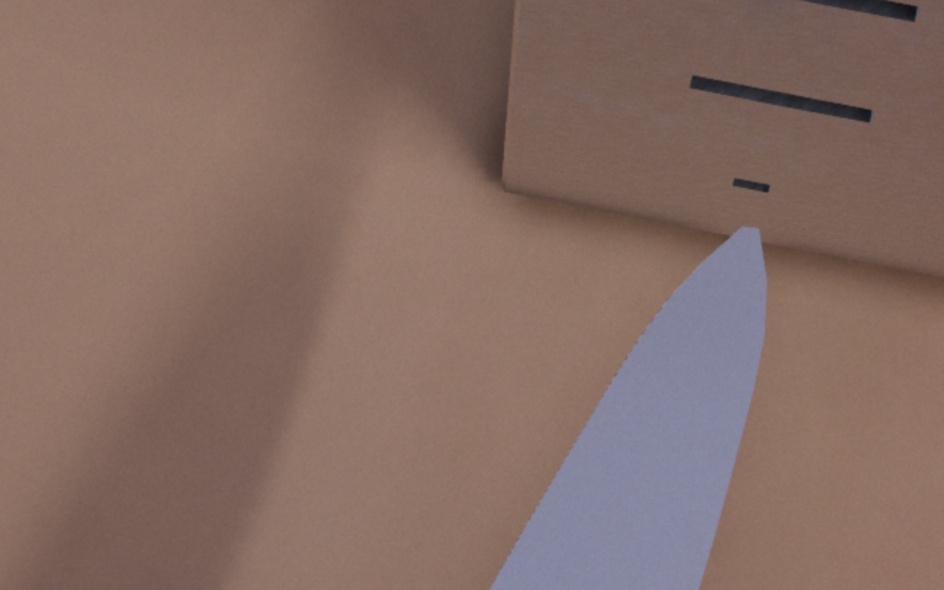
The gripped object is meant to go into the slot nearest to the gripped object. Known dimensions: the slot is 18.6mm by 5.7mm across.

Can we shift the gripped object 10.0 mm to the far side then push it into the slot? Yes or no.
No. Swing the gripped object's rear end 11.9° right and 3.2° to the far side, pivoting on its leading end. Twist it 8.8° counterclockwise, as seen from its rear end. Then make that move, and push it straight in.

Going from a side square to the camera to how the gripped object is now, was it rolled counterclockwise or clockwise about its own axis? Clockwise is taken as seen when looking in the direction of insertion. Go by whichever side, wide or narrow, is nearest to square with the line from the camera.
Clockwise
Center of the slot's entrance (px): (781, 99)
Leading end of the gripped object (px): (752, 226)
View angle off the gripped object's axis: 75.1°
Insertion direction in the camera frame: [0.19, -0.96, 0.21]
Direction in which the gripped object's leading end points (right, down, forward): [0.39, -0.89, 0.25]
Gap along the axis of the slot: 15.6 mm
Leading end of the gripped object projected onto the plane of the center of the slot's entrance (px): (781, 74)
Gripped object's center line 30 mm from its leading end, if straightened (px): (696, 526)
